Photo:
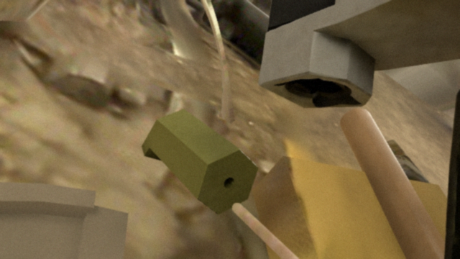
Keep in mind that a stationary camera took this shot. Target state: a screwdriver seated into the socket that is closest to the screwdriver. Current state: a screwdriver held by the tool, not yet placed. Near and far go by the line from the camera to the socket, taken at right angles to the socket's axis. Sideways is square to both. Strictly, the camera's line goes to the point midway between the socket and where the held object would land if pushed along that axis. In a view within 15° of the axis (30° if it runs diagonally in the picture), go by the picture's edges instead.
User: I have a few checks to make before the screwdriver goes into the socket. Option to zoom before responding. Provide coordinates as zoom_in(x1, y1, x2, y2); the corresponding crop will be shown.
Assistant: zoom_in(190, 140, 300, 250)
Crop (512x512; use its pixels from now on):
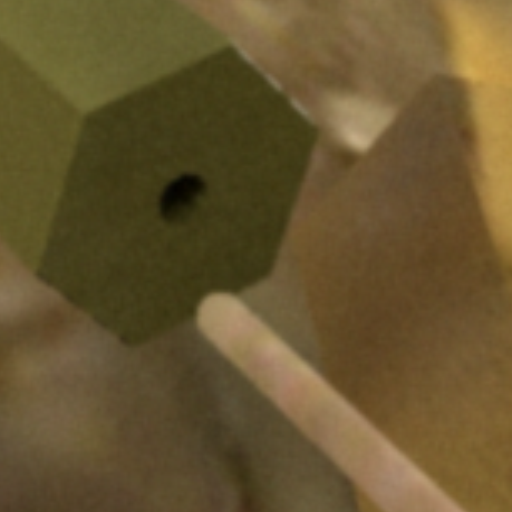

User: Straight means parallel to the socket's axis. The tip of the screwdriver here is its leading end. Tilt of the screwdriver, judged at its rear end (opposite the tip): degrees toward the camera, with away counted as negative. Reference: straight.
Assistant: -5°

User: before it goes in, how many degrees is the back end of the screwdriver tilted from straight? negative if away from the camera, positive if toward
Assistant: -5°

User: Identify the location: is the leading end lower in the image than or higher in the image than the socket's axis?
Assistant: lower

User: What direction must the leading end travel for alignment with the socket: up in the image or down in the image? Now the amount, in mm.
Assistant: up, 5.0 mm

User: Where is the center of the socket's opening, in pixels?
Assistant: (183, 199)

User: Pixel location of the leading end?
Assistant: (207, 303)

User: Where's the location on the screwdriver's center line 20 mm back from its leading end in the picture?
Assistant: (360, 451)

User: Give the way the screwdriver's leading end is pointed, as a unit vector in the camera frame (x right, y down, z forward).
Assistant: [-0.56, -0.40, 0.73]

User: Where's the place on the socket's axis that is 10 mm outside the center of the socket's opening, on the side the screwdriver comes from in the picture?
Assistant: (247, 255)

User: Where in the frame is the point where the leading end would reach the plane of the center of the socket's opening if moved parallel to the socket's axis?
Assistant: (154, 253)
